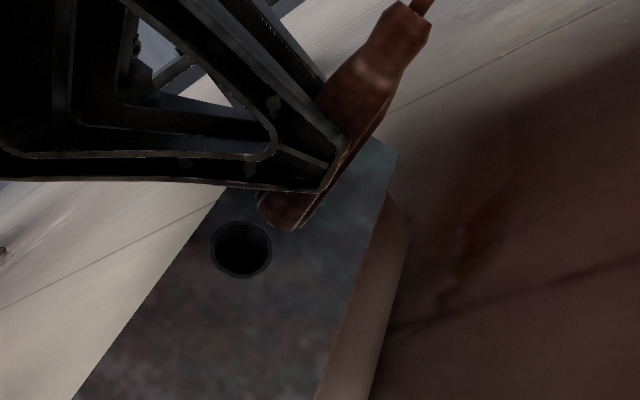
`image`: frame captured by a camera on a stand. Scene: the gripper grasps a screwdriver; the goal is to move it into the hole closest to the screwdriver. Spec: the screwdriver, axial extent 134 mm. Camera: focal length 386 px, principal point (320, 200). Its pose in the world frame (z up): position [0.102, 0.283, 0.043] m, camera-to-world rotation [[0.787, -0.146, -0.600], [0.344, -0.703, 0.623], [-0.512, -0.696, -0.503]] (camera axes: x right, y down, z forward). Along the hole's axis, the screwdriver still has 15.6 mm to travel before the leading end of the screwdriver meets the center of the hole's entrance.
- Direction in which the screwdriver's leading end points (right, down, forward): [-0.52, 0.69, 0.51]
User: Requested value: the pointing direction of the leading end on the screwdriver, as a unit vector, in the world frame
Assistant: [-0.81, -0.35, -0.47]
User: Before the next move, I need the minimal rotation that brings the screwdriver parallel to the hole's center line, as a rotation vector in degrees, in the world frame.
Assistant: [12, -5, -17]
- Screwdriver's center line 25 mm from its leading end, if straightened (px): (308, 155)
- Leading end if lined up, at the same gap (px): (254, 221)
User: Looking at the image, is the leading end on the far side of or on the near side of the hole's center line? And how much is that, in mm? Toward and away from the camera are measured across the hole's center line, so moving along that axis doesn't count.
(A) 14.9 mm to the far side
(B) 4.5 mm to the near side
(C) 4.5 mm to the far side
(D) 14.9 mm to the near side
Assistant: C
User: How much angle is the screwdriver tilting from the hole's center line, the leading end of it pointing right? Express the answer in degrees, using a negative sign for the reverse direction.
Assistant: -5.6
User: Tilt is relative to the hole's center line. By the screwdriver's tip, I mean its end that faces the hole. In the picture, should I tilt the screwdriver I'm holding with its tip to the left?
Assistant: No
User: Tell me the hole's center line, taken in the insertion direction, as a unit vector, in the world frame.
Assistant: [-0.82, 0.00, -0.57]
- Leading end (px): (276, 215)
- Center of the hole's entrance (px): (241, 248)
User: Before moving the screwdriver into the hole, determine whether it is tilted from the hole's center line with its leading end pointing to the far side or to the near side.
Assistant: Near side
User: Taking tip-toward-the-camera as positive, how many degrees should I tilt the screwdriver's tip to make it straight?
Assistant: -20.1 degrees
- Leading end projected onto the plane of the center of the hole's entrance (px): (261, 242)
